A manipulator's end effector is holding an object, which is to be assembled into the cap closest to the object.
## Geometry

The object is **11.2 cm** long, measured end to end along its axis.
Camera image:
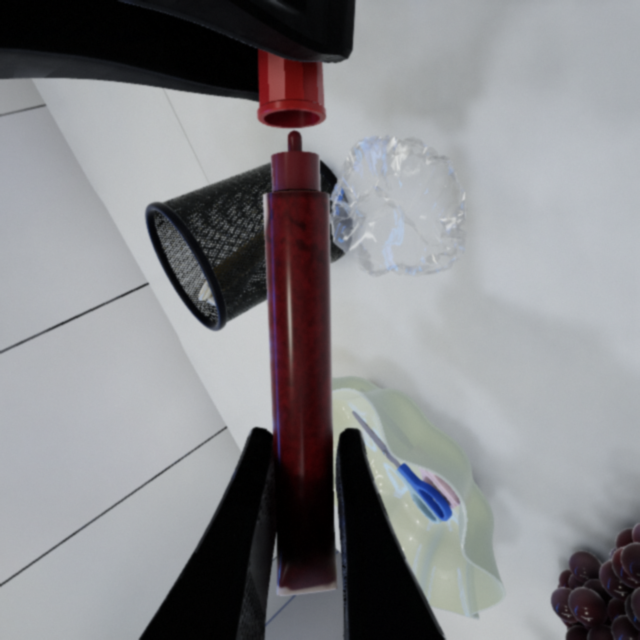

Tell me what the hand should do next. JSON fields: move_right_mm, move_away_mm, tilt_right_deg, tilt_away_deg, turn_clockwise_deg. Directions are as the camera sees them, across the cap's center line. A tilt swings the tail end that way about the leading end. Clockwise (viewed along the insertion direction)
{"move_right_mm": -0.4, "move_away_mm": -0.1, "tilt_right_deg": 1, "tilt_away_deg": 1, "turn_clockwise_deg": 0}

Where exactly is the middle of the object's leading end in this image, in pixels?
(294, 130)

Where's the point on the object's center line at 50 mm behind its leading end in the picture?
(300, 358)

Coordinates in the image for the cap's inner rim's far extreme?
(292, 127)

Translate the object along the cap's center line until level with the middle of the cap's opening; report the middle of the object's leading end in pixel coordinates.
(294, 119)
